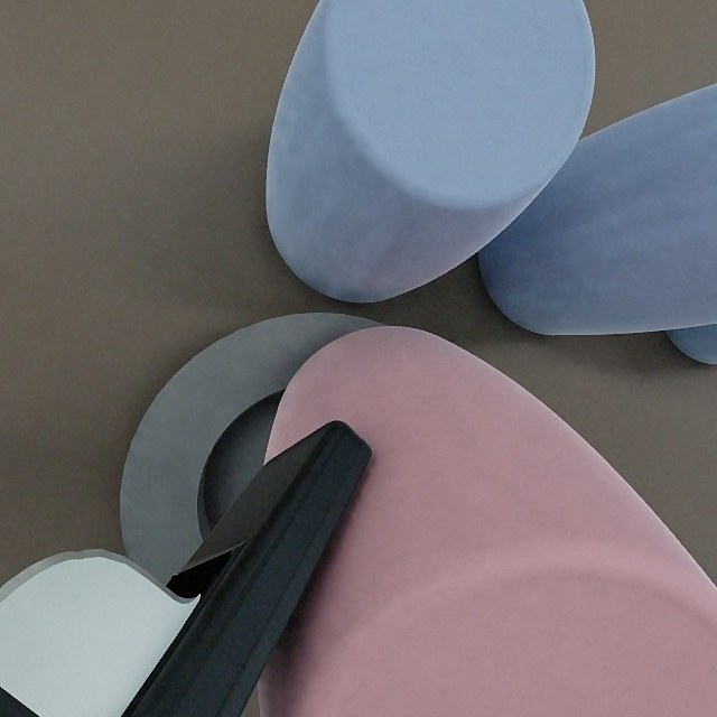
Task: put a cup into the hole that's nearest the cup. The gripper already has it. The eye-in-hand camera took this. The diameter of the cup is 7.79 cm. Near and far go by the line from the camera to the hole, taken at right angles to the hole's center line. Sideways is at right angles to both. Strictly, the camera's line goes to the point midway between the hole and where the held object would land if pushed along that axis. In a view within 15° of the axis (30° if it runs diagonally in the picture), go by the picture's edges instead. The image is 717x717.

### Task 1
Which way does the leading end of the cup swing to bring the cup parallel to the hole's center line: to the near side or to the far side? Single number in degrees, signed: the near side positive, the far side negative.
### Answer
-1
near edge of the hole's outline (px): (266, 396)
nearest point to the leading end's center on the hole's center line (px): (323, 508)
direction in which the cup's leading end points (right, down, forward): [-0.07, -0.15, 0.99]
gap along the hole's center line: 6.6 mm
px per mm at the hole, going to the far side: 2.7
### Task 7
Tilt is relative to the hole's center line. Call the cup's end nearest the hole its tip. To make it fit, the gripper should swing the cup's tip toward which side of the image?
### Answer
Left
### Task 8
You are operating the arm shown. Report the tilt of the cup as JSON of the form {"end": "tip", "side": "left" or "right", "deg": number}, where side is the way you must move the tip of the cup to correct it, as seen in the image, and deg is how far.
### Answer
{"end": "tip", "side": "left", "deg": 7}
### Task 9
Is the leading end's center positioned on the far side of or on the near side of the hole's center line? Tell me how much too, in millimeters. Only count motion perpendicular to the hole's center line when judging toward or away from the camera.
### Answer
near side, 10.3 mm
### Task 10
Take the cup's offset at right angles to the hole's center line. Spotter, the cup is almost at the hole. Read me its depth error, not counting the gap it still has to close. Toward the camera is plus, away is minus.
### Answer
+10.3 mm
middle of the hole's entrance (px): (322, 500)
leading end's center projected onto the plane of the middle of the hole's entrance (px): (383, 434)
